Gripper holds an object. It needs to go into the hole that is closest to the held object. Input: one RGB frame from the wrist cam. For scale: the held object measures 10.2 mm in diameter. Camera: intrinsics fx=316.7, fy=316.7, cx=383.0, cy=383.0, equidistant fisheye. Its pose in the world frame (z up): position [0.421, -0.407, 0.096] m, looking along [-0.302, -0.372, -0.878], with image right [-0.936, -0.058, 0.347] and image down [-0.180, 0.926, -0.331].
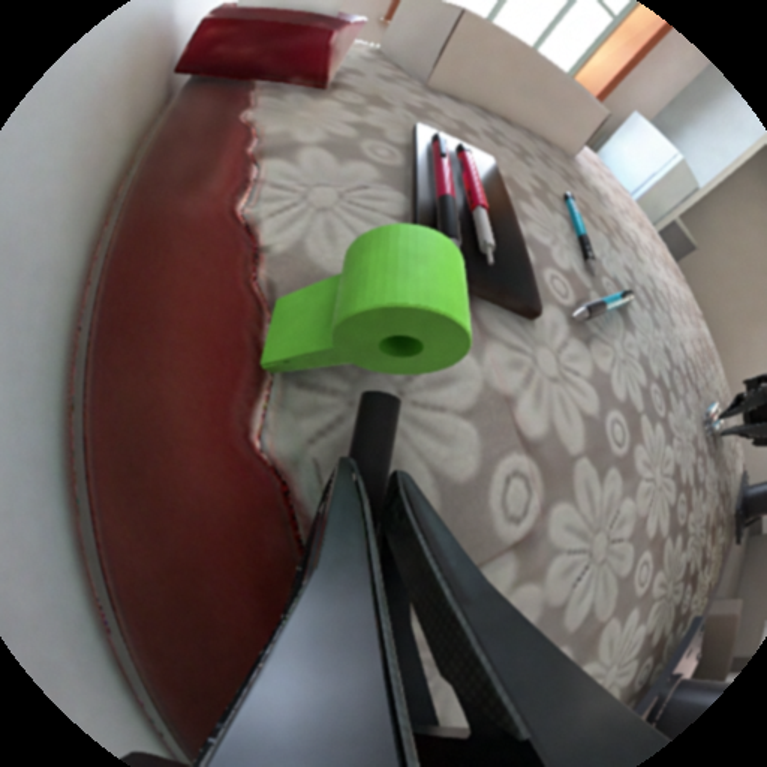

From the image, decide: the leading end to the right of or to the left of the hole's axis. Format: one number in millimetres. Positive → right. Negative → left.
-4.3

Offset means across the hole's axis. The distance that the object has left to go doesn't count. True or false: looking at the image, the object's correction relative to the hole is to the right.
True

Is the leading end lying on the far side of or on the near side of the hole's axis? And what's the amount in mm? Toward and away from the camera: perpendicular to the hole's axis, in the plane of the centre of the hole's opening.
5.2 mm to the far side

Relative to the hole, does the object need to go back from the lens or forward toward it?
Forward toward the lens, 5.2 mm.

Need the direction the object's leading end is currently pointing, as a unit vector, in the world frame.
[-0.11, -0.99, 0.03]

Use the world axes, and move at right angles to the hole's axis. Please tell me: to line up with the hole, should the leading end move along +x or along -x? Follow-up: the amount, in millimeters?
2.2 mm -x

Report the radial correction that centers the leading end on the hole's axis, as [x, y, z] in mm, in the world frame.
[-2.2, 0.0, 6.3]

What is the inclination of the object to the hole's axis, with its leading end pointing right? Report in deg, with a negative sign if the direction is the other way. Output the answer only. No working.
+7

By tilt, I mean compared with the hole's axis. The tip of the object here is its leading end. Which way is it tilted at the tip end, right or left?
right

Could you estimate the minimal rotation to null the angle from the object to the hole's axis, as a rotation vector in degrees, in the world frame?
[2, 0, 6]

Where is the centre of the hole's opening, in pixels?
(401, 347)

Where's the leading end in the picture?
(380, 398)

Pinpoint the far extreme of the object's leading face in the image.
(381, 405)

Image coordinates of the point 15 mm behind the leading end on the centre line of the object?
(369, 458)

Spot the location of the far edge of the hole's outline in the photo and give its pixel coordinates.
(400, 357)

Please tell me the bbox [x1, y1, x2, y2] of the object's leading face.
[360, 390, 401, 406]

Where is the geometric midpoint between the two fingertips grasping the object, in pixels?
(363, 484)

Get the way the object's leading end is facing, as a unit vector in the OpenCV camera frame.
[0.17, -0.91, 0.38]

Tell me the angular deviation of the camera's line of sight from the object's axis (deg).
71

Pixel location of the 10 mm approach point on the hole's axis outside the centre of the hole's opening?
(399, 385)

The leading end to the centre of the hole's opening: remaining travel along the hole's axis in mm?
11.8 mm

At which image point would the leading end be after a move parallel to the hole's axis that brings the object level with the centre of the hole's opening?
(383, 355)
